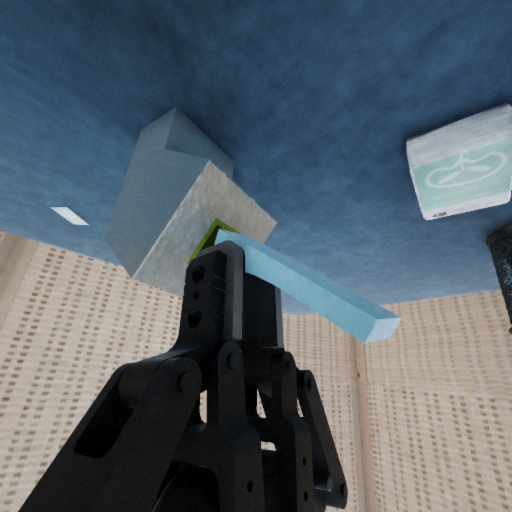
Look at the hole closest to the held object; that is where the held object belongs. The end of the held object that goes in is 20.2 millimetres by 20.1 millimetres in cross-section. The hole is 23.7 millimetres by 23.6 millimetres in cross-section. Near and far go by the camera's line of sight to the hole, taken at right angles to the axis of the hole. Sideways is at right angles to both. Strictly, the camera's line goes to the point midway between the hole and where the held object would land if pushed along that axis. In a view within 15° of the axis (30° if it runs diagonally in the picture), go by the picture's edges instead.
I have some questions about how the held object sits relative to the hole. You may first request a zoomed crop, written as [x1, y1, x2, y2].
[150, 150, 370, 370]
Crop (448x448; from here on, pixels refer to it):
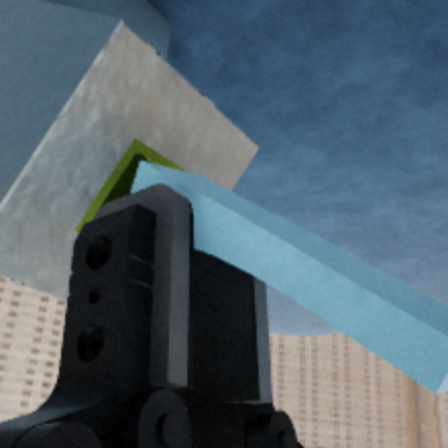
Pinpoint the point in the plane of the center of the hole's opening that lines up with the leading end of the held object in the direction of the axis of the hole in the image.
(134, 187)
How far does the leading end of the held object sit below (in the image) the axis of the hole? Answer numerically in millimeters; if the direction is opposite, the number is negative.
-2.3
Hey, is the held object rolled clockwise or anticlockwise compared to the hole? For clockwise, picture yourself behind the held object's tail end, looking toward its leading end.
Anticlockwise
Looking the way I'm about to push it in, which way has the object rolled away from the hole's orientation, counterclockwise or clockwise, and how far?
Counterclockwise, 13.7°.
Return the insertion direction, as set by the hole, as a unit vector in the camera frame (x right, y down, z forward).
[-0.61, -0.36, 0.71]
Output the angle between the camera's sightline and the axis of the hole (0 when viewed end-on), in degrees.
38.5 deg
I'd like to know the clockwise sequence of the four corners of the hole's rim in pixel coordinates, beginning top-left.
(139, 146), (199, 189), (152, 262), (86, 228)
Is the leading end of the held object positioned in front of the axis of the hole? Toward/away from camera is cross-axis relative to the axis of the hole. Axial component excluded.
Yes
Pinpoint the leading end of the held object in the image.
(160, 204)
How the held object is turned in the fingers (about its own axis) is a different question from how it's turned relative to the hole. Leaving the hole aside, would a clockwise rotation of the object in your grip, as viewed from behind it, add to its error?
No
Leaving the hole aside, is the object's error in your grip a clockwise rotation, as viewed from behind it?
No
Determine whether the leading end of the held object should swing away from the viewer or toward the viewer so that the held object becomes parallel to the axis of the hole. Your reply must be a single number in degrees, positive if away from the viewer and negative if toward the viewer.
0.9
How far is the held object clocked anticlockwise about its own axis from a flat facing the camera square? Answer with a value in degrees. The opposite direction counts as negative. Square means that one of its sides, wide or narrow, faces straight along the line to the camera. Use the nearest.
12.4
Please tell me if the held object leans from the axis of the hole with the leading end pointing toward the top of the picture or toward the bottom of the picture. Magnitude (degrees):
Down, 1.5 deg
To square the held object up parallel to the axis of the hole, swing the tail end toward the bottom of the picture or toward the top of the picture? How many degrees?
Down, 1.5 deg
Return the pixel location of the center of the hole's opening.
(146, 207)
